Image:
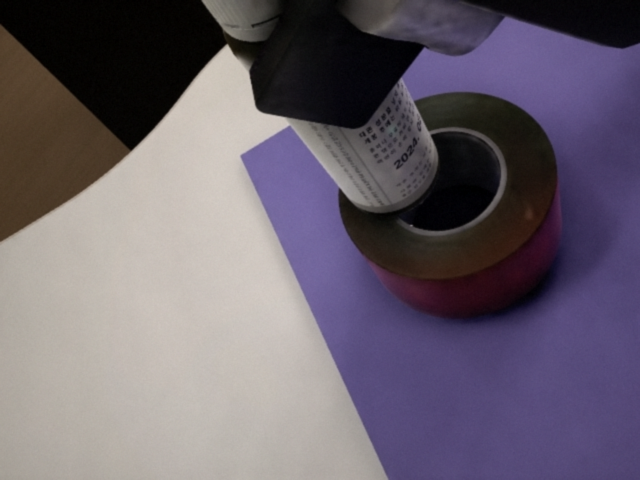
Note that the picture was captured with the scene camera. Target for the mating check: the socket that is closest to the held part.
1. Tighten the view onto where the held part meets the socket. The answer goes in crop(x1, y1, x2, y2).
crop(190, 10, 520, 340)
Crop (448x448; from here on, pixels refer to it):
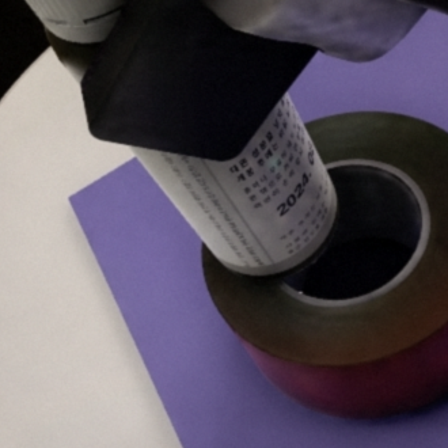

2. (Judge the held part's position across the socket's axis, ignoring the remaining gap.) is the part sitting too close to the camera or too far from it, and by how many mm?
too far from the camera, 5.9 mm

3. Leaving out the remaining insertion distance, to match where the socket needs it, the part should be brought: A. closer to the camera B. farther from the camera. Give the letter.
A

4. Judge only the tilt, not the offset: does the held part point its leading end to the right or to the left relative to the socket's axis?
Right

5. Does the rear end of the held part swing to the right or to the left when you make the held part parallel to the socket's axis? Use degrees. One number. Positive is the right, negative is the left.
3.2

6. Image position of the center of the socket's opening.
(342, 230)

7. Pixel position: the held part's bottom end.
(275, 223)

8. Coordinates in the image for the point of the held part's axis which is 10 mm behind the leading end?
(257, 195)

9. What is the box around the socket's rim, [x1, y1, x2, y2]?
[267, 166, 420, 299]

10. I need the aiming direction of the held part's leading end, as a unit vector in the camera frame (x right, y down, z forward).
[0.39, 0.40, 0.83]

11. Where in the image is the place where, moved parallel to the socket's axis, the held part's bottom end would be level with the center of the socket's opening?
(278, 229)
